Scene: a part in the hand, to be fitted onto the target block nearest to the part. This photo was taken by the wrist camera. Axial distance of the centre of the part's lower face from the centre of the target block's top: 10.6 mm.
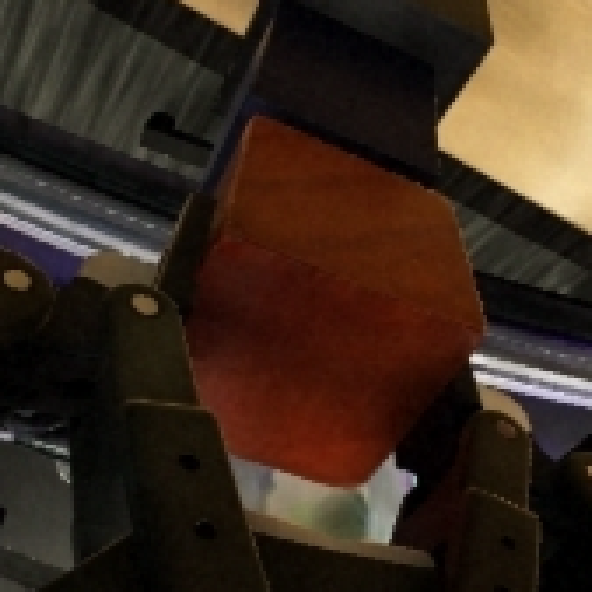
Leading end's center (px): (307, 240)
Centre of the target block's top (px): (302, 205)
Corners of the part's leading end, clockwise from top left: (254, 107), (451, 196), (352, 346), (174, 277)
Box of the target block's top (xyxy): [182, 93, 439, 293]
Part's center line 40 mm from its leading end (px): (301, 351)
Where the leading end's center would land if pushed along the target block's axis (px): (313, 209)
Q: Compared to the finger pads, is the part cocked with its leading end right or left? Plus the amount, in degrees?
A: 0°
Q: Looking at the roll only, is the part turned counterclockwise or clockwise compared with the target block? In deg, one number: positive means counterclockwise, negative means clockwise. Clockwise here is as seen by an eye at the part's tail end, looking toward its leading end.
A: 0
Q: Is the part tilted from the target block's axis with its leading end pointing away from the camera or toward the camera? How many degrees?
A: Away, 14°
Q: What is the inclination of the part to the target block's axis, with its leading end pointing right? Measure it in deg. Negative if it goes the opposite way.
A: -4
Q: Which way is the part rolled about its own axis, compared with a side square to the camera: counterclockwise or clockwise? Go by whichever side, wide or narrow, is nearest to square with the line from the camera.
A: Clockwise
